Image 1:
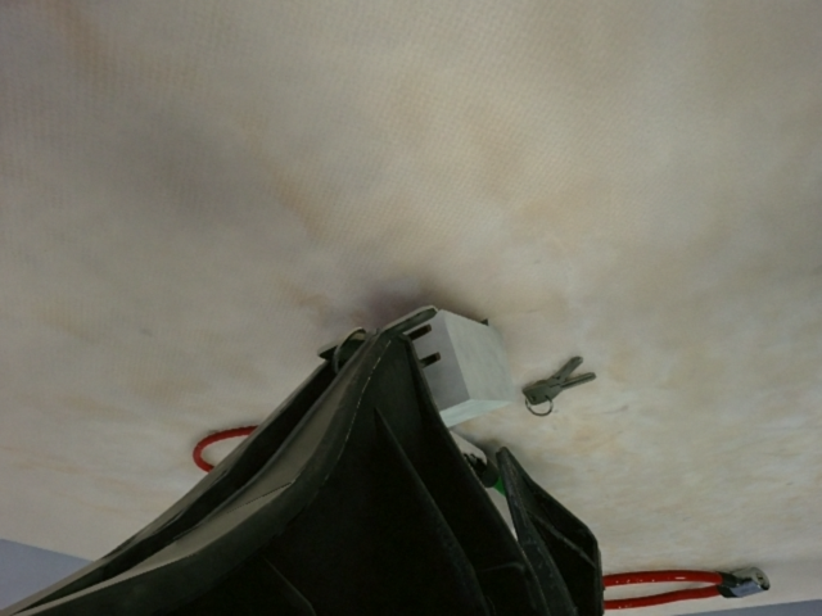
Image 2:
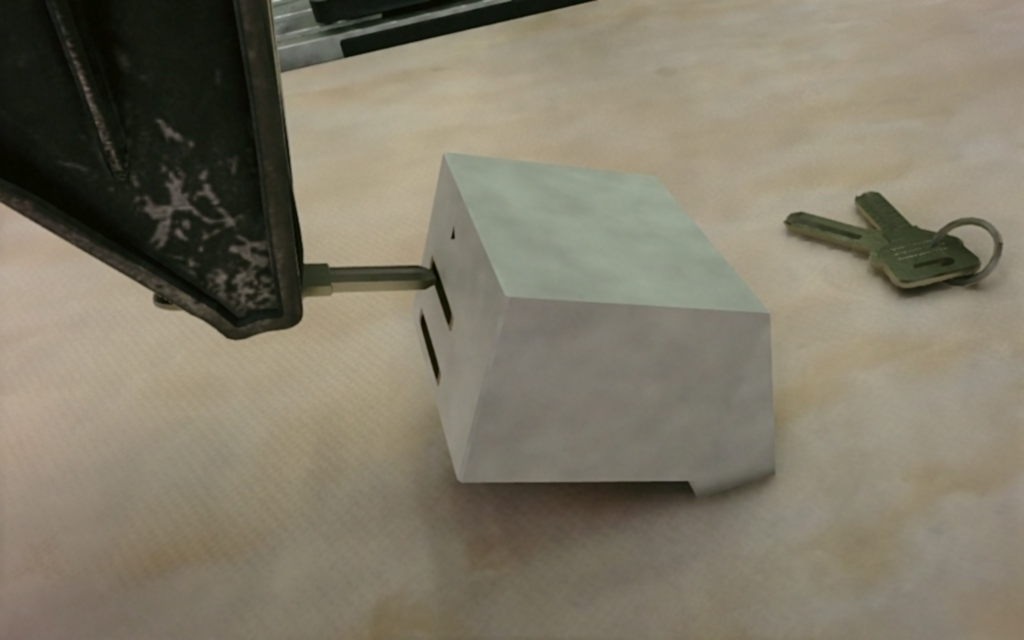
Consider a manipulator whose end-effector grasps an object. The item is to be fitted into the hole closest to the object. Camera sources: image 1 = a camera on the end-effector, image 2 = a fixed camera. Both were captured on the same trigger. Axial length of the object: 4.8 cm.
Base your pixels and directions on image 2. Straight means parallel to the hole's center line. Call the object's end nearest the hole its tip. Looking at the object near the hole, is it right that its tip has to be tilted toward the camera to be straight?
No
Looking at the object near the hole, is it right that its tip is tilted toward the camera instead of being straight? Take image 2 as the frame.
Yes
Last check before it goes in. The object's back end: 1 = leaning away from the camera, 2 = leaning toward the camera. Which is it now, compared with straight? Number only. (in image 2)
1
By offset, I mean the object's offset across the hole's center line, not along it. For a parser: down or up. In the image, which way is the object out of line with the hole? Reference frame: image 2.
up
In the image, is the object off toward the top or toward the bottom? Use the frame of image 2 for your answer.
Top
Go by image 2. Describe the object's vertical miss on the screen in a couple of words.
Too far up
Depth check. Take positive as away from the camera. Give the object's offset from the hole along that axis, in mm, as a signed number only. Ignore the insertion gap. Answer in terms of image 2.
+1
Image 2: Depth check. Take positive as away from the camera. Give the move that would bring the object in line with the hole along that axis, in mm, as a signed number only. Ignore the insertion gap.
-1
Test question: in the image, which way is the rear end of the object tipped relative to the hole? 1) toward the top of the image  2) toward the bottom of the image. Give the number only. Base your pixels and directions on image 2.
2
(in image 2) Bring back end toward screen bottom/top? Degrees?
Toward screen top, 5°
